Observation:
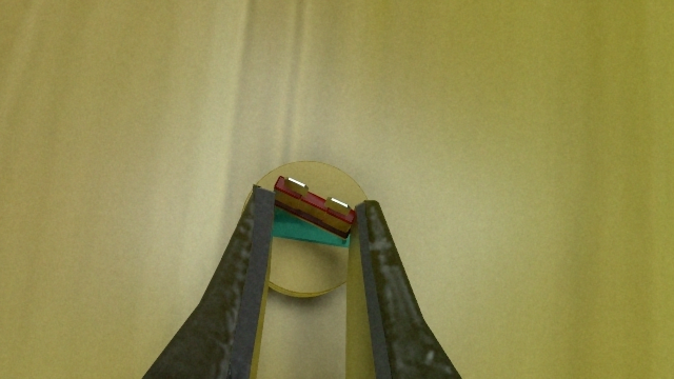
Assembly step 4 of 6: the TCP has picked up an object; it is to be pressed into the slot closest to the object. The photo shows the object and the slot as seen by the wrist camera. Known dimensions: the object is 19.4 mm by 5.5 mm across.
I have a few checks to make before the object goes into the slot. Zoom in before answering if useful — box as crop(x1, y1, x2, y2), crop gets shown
crop(220, 150, 360, 290)
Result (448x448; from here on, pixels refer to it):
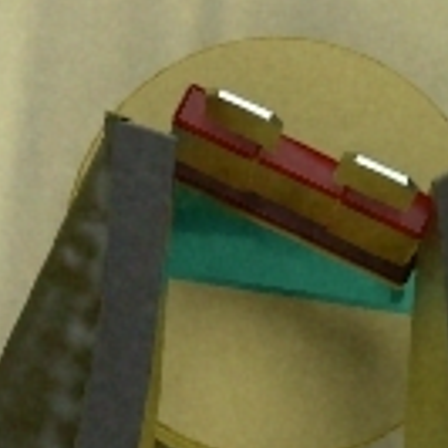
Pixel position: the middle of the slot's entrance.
(281, 244)
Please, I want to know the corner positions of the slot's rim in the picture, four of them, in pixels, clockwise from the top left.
(160, 183), (413, 222), (402, 305), (146, 266)
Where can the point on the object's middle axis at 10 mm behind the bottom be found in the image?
(303, 168)
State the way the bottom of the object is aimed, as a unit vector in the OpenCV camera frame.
[-0.10, 0.23, 0.97]
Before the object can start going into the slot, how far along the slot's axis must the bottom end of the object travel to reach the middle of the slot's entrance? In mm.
Can't tell exactly from nearly end-on: probably 11 to 30 mm. A look from the side would help.
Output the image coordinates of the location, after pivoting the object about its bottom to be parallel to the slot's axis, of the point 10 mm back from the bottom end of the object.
(303, 173)
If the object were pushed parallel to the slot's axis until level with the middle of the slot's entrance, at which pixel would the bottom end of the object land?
(274, 244)
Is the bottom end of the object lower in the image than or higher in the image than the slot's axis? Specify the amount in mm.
0.0 mm
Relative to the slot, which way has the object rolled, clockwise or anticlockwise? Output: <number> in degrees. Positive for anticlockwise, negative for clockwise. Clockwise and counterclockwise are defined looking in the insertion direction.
-17
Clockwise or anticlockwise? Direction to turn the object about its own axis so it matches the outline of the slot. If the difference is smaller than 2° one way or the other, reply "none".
anticlockwise
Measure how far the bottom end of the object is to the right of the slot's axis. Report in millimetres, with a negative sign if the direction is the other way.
-0.5
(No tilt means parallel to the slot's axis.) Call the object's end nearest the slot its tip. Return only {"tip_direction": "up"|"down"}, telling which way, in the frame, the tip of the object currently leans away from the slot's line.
{"tip_direction": "down"}
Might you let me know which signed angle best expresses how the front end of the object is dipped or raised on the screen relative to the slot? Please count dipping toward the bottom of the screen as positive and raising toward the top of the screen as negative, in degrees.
+2°
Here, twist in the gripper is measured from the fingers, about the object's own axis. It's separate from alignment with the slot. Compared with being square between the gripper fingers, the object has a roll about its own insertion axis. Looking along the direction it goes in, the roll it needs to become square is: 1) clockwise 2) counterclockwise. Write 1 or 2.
2
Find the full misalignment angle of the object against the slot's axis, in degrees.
2
